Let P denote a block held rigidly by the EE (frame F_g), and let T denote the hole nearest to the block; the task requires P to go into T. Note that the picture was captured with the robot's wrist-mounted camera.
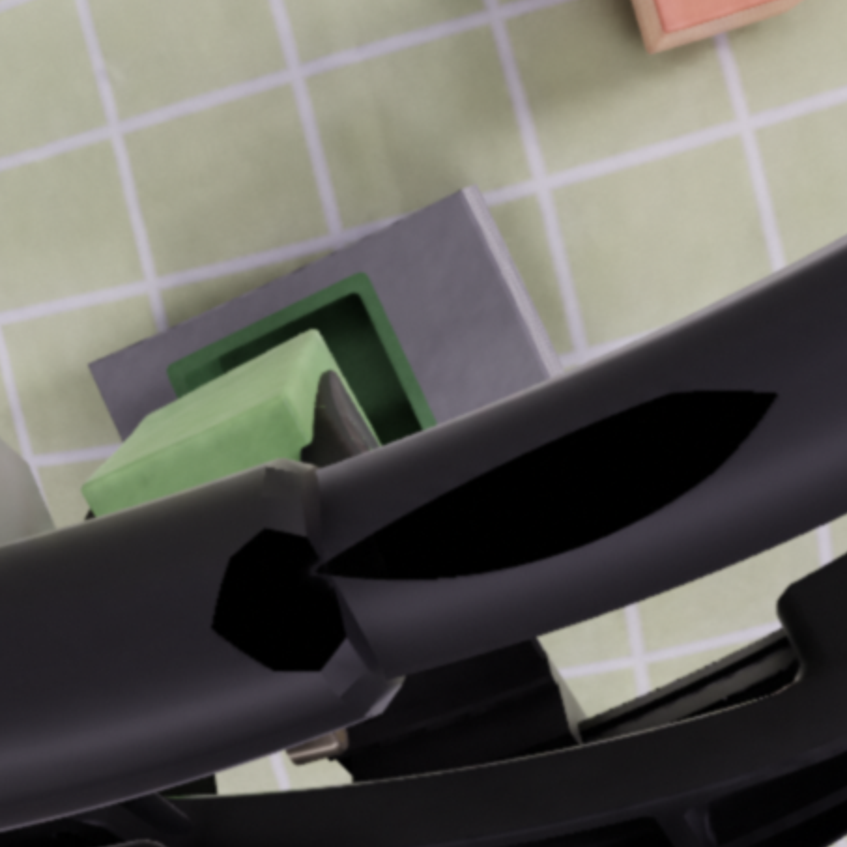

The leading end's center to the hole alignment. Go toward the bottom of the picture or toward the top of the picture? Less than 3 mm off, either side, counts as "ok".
ok

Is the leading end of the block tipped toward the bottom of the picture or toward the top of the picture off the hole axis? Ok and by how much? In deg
3° up

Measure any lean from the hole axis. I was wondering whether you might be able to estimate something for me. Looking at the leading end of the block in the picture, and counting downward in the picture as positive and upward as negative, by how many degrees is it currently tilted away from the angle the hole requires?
-3°

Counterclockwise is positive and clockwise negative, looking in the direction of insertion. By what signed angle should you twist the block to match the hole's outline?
-2°

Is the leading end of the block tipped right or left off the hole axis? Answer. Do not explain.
left

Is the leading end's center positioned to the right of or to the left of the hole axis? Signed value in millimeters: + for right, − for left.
-0.4

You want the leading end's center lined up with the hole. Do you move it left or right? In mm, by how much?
0.4 mm right

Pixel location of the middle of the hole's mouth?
(307, 424)

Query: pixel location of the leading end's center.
(274, 457)

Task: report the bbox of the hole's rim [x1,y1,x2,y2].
[177, 290, 444, 545]

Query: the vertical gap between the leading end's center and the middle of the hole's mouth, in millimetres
21.8

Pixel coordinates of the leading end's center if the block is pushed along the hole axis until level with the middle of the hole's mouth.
(305, 425)

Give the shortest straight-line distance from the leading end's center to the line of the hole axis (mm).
0.5
